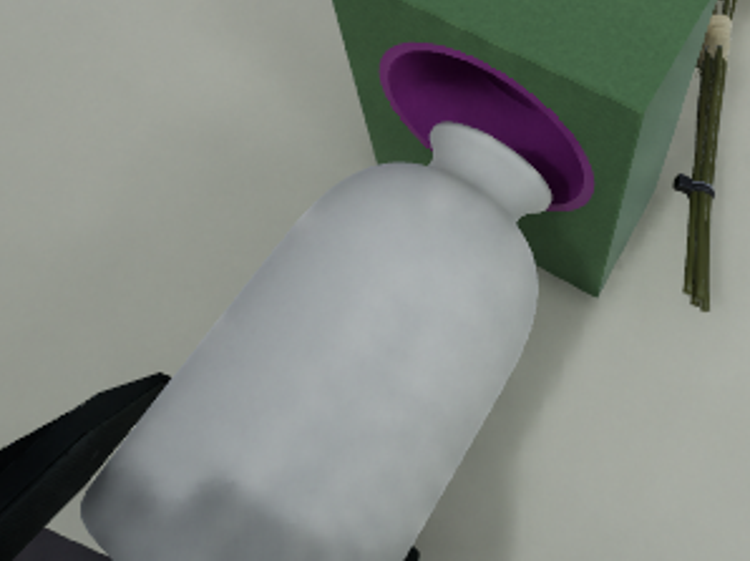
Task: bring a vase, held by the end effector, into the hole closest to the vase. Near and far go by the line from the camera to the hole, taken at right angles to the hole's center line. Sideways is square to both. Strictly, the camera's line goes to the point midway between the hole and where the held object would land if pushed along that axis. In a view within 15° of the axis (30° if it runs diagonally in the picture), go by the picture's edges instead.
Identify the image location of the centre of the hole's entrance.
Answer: (482, 133)
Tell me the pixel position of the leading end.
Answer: (491, 165)
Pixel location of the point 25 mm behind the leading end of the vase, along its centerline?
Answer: (449, 227)
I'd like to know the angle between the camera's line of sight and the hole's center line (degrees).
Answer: 65
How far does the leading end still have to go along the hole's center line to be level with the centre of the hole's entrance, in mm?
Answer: 9.2 mm
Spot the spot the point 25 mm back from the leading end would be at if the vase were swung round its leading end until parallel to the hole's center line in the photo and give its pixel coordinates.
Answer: (450, 225)
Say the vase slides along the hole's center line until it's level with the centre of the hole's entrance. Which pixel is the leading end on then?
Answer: (506, 144)
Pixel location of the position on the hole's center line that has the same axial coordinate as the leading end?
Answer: (468, 153)
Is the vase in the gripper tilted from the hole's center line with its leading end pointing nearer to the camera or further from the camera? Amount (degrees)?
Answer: 5° nearer
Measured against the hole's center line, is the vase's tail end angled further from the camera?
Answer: yes
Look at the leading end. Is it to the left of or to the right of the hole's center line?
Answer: right
